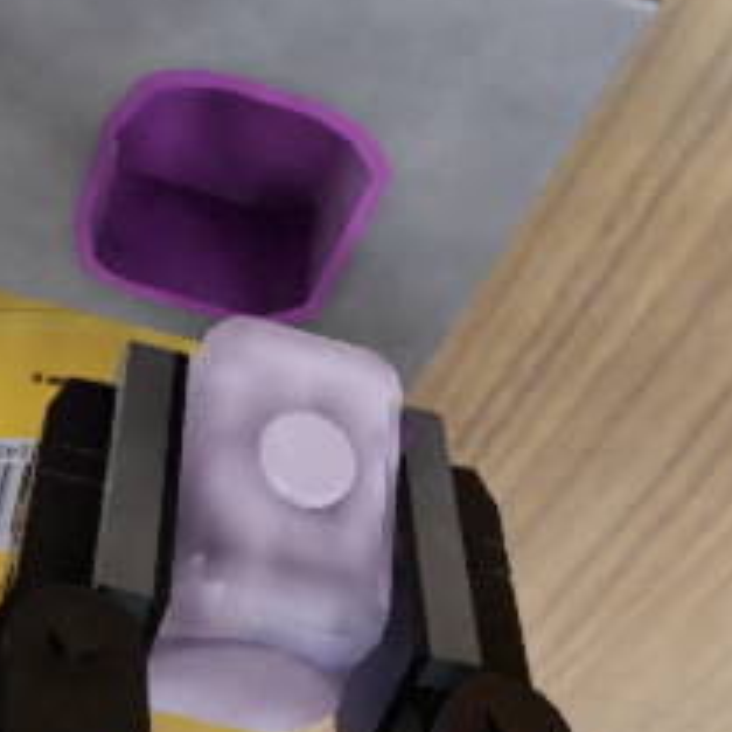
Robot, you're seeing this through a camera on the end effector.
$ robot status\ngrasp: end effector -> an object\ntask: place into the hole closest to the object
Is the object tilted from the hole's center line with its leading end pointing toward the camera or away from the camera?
Toward
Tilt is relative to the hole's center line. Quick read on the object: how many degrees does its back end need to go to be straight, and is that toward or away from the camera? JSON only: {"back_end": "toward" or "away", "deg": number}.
{"back_end": "toward", "deg": 4}
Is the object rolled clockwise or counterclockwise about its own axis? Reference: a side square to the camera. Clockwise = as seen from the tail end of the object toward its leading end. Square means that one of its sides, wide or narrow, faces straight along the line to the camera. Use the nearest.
Clockwise
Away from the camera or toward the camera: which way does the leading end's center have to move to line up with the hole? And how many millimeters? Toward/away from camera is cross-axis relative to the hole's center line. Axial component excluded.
2 mm toward
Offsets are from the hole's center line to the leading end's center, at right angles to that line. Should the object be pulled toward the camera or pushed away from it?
pulled
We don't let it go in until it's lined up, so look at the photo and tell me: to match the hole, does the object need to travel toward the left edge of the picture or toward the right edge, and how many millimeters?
Toward the left edge, 9 mm
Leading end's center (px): (273,391)
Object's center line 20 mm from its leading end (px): (254,558)
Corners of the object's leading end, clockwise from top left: (225,301), (402,346), (314,470), (156,431)
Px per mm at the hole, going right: 8.2
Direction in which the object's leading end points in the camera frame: [0.10, -0.74, 0.66]
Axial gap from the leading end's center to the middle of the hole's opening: 24 mm
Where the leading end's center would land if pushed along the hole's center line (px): (292,226)
